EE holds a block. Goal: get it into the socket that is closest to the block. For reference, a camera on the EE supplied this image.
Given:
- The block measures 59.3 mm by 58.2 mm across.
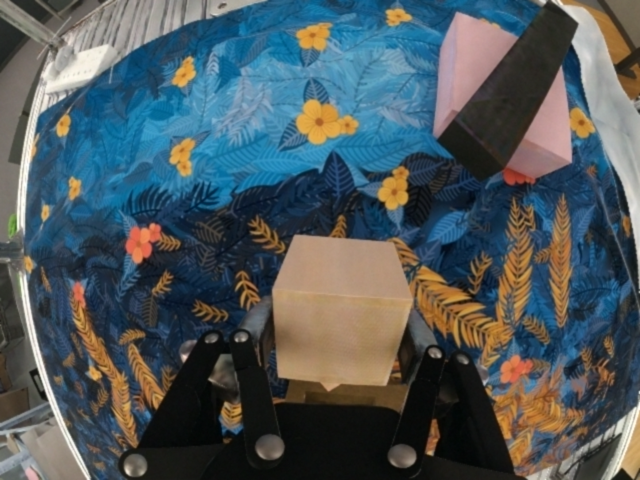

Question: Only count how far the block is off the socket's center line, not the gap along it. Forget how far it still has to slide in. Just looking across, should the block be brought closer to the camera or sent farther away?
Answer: closer
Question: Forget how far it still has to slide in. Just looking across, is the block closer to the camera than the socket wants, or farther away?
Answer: farther away
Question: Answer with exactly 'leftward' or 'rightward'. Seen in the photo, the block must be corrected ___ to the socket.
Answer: rightward
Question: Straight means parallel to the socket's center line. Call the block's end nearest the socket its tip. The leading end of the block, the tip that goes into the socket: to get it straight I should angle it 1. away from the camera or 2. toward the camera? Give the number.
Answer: 2
